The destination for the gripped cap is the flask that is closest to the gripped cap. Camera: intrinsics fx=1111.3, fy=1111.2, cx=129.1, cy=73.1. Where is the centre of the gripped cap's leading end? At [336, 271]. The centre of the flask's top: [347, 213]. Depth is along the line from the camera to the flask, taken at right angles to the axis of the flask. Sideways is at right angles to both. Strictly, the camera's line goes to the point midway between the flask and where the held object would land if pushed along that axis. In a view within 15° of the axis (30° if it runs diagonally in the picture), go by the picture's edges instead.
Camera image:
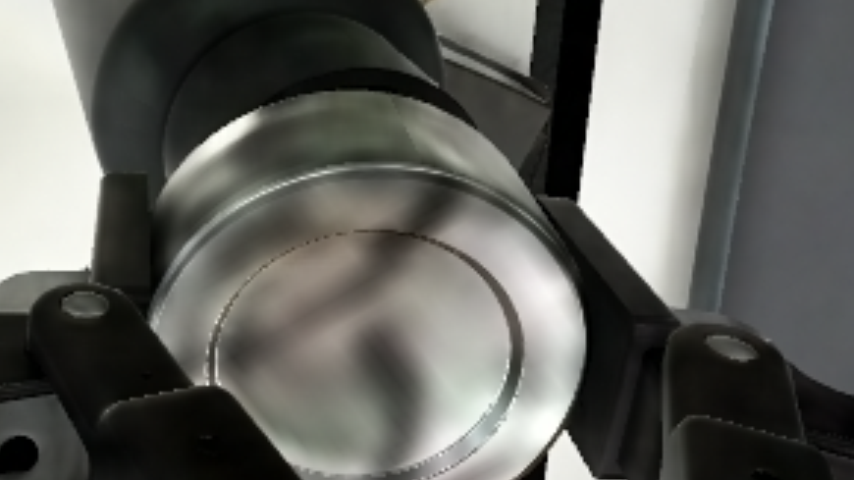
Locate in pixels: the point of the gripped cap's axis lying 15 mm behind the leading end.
[354, 332]
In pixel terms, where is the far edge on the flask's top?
[418, 318]
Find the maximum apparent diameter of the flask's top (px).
308
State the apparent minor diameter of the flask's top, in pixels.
262
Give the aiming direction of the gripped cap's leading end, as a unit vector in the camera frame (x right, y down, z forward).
[0.02, -0.37, 0.93]
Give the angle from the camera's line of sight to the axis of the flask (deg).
33
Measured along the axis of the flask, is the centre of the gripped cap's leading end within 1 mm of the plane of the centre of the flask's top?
No
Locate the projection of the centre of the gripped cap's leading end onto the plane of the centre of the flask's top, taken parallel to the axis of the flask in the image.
[301, 216]
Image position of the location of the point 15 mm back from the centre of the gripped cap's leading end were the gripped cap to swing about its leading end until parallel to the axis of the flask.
[373, 328]
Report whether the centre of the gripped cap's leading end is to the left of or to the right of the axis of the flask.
Left
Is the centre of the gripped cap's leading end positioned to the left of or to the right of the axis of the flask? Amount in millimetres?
6.3 mm left
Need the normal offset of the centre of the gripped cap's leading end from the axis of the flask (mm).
7.5
